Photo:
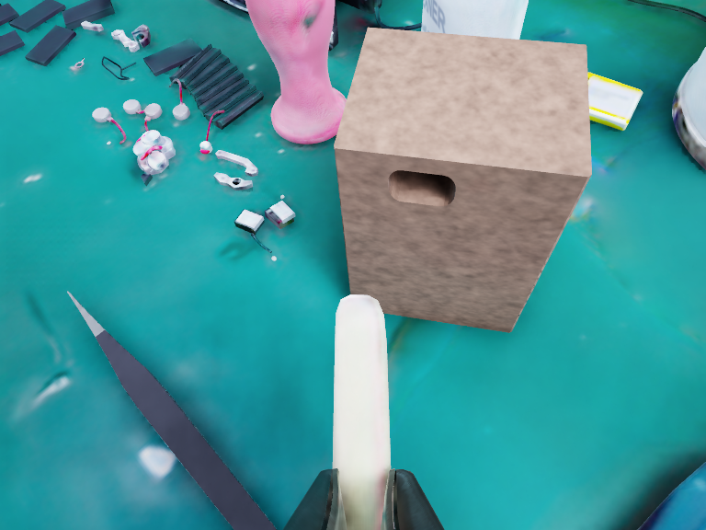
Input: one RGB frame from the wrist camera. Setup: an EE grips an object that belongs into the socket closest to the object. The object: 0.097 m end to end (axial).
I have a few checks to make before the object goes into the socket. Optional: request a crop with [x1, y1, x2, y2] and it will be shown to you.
[200, 100, 570, 470]
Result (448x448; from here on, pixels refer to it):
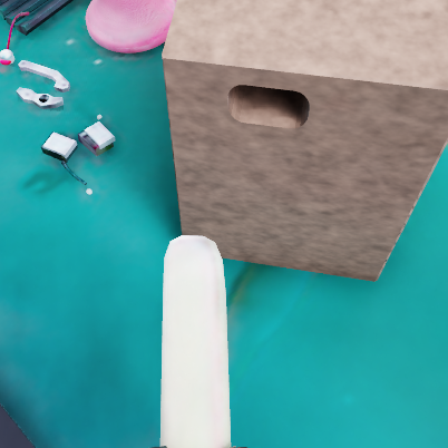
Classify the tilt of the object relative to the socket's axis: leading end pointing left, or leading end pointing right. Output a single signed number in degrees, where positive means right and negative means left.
-11
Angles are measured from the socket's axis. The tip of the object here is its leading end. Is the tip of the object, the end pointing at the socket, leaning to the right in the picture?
No
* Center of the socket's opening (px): [267, 107]
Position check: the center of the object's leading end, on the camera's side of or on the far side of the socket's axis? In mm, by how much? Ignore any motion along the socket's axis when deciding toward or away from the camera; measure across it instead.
2.8 mm to the far side
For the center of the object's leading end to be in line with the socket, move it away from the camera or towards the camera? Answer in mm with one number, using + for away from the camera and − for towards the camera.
-2.8
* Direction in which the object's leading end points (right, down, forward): [0.00, -0.94, 0.34]
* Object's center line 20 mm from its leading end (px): [192, 358]
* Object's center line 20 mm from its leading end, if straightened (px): [168, 351]
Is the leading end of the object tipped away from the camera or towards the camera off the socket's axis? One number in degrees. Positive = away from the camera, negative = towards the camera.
-10
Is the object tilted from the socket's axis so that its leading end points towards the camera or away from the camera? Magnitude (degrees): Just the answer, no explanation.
10 deg towards
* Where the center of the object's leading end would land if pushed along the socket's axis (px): [220, 108]
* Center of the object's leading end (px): [192, 237]
